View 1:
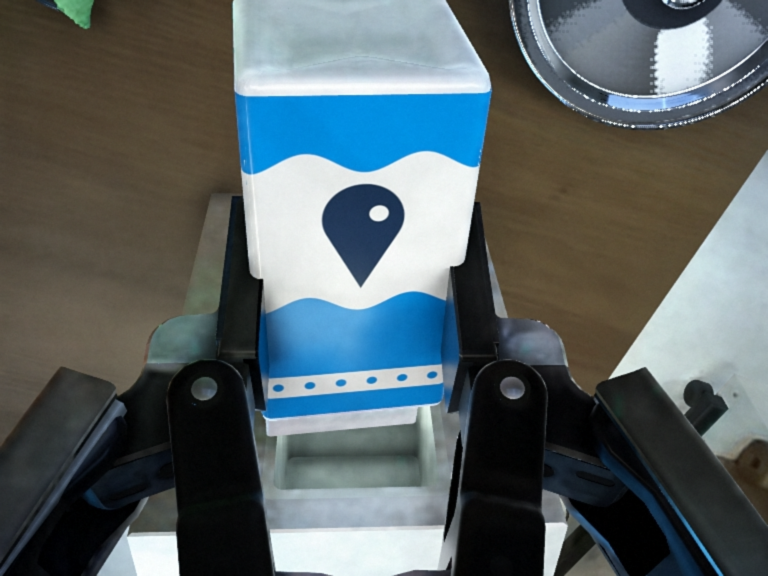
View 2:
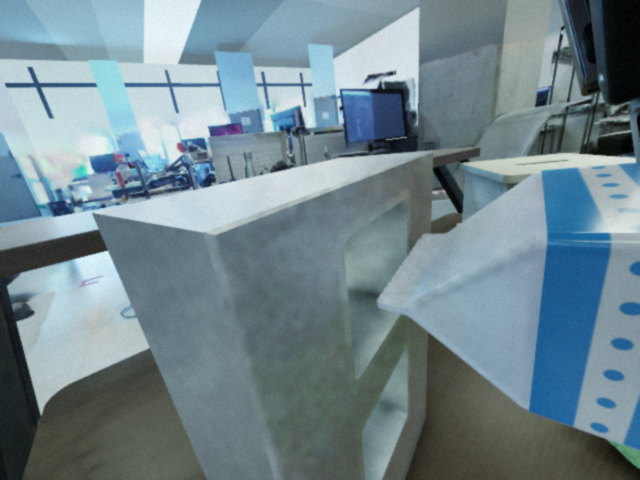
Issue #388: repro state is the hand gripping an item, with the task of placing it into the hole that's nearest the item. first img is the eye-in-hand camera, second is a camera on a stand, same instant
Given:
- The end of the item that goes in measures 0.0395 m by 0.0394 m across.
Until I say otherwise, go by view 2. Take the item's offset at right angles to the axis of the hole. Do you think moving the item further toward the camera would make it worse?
No
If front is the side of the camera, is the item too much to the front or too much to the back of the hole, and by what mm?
Too much to the back, 0.9 mm.
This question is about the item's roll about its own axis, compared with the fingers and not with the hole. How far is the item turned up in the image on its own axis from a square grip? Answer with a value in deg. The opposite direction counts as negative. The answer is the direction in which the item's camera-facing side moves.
-6
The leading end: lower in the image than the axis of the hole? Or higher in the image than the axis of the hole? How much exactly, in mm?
5.7 mm higher
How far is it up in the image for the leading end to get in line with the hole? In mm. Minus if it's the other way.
-5.7
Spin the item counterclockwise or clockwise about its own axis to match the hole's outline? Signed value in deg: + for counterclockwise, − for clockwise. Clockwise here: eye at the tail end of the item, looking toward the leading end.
-6
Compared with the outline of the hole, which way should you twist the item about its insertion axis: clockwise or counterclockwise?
Twist it clockwise.
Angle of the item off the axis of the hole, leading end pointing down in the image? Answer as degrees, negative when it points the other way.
3
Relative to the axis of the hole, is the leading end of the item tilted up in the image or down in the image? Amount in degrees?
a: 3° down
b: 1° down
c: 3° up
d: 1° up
a
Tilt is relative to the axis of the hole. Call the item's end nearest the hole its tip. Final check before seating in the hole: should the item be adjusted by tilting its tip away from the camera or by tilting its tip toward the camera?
It should be adjusted by tilting its tip 3° toward the camera.
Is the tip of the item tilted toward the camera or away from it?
away
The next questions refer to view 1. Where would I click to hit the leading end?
(341, 427)
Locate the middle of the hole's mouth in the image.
(355, 425)
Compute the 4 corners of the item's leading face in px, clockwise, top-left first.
(267, 429), (412, 416), (415, 425), (268, 438)
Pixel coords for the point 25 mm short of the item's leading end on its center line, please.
(343, 360)
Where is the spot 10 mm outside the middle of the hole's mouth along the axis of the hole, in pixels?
(356, 398)
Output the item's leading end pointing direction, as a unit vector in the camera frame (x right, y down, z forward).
[-0.05, 0.75, 0.66]
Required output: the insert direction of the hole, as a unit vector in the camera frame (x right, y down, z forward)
[-0.04, 0.80, 0.60]
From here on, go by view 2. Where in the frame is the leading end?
(402, 264)
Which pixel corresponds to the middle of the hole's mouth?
(384, 281)
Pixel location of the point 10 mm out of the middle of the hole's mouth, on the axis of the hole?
(418, 288)
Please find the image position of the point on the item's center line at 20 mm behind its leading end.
(482, 273)
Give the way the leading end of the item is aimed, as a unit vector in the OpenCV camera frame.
[-0.79, -0.05, 0.61]
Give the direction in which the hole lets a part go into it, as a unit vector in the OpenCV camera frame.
[-0.81, -0.11, 0.58]
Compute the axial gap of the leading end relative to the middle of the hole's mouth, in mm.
4.3
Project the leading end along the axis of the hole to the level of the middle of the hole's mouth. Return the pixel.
(388, 262)
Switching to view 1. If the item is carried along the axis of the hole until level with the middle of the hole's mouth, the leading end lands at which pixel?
(341, 438)
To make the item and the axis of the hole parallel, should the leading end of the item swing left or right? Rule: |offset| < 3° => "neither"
neither
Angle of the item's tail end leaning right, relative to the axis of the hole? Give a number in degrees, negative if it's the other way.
1
